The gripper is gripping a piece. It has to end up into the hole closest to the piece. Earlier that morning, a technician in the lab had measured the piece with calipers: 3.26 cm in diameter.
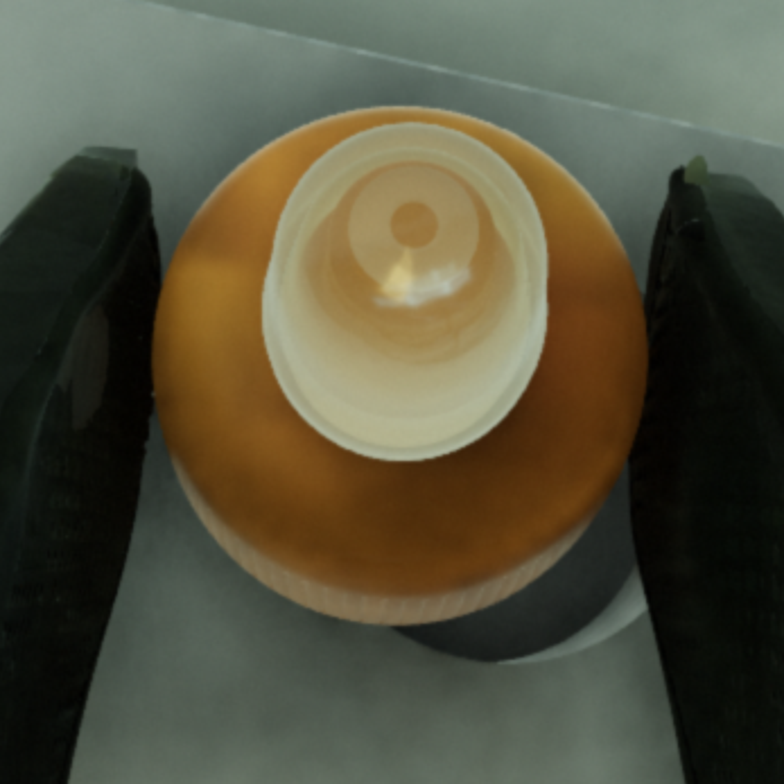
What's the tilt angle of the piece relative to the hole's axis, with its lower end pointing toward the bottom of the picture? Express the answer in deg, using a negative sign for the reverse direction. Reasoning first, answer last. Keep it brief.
Lower end at (396, 380)
30 mm back along its center line: (400, 282)
If it were straight, that would be at (407, 294)
The difference has a component of 12.8 px toward the top of the picture
At about 18.4 px/mm, that's 12.8 / 18.4 = 0.7 mm
Its upper end leans asin(0.7 / 30) = 1° that way, so its lower end points toward the bottom of the picture
So: +1

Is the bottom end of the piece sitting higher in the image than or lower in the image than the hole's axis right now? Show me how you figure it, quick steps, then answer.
Lower end at (396, 380), hole at (503, 440)
Gap along the axis ≈ 17.7 mm
Pushed straight in, it lands at (391, 414)
Its miss has a component of 25.8 px toward the top of the picture
Scale that way ≈ 12.71 px/mm
Offset = 25.8 / 12.71 = 2.0 mm
So: higher

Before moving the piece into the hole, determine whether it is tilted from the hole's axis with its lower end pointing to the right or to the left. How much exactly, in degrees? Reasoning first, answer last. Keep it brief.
Lower end at (396, 380)
30 mm back along its center line: (400, 282)
If it were straight, that would be at (407, 294)
The difference has a component of 7.1 px to the left
At about 18.62 px/mm, that's 7.1 / 18.62 = 0.4 mm
Its upper end leans asin(0.4 / 30) = 1° that way, so its lower end points to the right
So: right, 1 degree

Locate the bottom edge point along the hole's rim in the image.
(508, 663)

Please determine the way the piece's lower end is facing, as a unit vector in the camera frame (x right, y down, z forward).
[-0.01, 0.35, 0.94]
